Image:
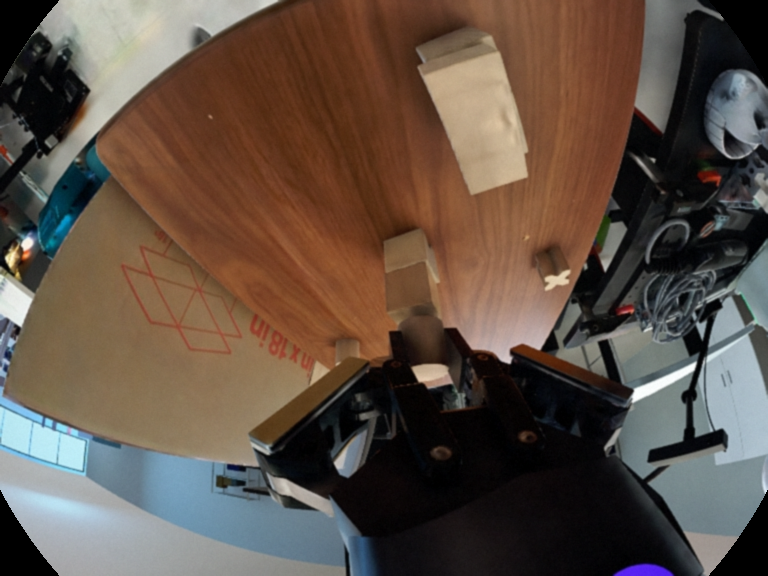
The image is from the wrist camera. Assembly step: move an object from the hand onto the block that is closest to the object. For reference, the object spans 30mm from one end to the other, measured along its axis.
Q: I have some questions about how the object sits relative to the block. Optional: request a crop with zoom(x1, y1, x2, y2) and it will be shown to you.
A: zoom(340, 270, 460, 390)
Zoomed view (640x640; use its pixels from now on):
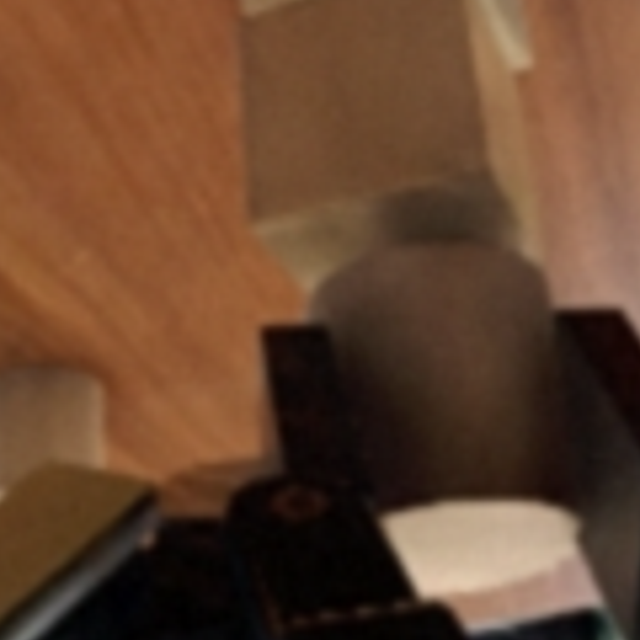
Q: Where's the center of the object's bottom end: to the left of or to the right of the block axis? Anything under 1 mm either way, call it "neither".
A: right
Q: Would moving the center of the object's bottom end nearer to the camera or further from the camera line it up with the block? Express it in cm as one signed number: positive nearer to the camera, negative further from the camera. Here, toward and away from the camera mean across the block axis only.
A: -0.3
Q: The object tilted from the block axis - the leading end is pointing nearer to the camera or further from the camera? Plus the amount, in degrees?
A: 3 deg further
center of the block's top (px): [405, 252]
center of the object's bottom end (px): [427, 304]
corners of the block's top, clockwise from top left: [244, 228], [490, 165], [551, 274], [332, 326]
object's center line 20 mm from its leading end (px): [446, 464]
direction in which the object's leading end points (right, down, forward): [-0.05, -0.80, 0.60]
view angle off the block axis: 62 deg
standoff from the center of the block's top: 0.8 cm
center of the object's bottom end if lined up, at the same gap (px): [412, 315]
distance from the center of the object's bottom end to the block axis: 0.3 cm
